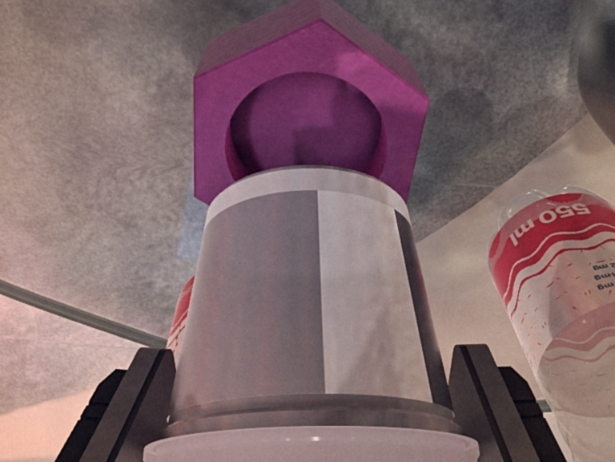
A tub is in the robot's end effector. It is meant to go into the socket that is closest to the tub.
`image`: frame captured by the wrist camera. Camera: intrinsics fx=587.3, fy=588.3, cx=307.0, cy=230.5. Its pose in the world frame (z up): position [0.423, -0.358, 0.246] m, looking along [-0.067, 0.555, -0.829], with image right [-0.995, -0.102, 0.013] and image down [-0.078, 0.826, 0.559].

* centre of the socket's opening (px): (306, 151)
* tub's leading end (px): (307, 216)
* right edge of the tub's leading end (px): (404, 215)
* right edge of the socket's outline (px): (387, 149)
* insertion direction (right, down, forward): [-0.01, -0.56, 0.83]
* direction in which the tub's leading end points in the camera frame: [-0.01, -0.89, 0.45]
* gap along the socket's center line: 71.1 mm
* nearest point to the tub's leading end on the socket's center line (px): (309, 266)
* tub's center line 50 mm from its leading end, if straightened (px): (310, 357)
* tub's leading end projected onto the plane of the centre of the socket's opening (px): (305, 110)
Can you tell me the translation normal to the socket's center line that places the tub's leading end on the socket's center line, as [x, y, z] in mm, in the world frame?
[-2.1, 16.0, 0.0]
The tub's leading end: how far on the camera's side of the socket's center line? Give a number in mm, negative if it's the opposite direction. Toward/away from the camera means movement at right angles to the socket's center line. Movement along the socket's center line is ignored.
16.2
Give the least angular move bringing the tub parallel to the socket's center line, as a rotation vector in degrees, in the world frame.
[29, 3, 0]
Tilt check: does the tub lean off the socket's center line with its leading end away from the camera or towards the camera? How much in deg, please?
towards, 29°
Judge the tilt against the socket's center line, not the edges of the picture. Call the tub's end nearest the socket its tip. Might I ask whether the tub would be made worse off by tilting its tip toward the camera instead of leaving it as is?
Yes
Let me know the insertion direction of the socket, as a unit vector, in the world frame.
[0.00, 0.00, -1.00]
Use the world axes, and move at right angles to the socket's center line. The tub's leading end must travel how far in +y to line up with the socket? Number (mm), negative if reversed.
16.0
